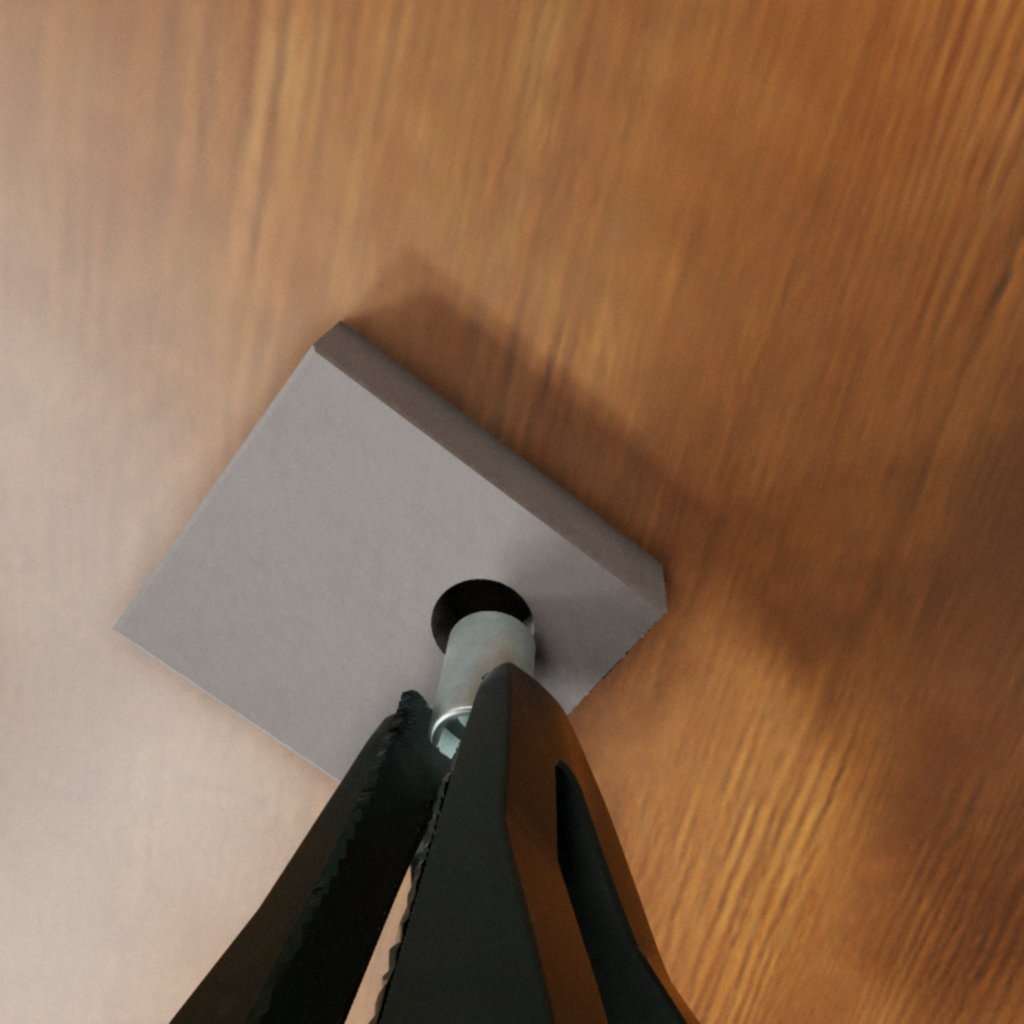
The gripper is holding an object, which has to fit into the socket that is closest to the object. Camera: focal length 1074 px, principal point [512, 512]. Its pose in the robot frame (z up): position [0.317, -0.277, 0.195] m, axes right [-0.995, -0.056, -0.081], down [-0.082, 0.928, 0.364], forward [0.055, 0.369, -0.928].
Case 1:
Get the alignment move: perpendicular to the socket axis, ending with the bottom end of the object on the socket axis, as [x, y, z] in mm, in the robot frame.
[1.7, -1.8, 0.0]
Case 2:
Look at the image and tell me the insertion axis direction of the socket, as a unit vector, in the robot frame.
[0.00, 0.00, -1.00]
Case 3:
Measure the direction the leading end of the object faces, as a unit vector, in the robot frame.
[0.00, -0.17, -0.99]
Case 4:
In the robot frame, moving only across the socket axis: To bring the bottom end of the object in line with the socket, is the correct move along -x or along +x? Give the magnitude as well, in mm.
2 mm +x
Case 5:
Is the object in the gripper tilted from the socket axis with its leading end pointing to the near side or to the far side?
Near side
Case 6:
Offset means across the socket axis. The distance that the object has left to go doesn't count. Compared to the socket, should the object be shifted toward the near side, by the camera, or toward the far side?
Toward the near side, 2 mm.
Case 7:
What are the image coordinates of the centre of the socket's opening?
[482, 626]
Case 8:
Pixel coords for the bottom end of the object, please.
[492, 644]
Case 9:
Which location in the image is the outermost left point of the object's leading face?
[449, 635]
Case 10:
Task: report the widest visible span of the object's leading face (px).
87
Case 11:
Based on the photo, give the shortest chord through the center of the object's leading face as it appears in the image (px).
68
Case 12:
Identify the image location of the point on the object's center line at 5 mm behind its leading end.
[488, 666]
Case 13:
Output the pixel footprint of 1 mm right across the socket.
7.0
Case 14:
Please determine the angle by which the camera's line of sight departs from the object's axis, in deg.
39
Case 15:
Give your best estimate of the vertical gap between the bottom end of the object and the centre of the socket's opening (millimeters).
2
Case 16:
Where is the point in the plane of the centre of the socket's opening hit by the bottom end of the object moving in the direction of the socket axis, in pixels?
[493, 638]
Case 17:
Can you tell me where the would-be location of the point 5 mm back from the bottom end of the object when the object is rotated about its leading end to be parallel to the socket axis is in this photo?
[488, 661]
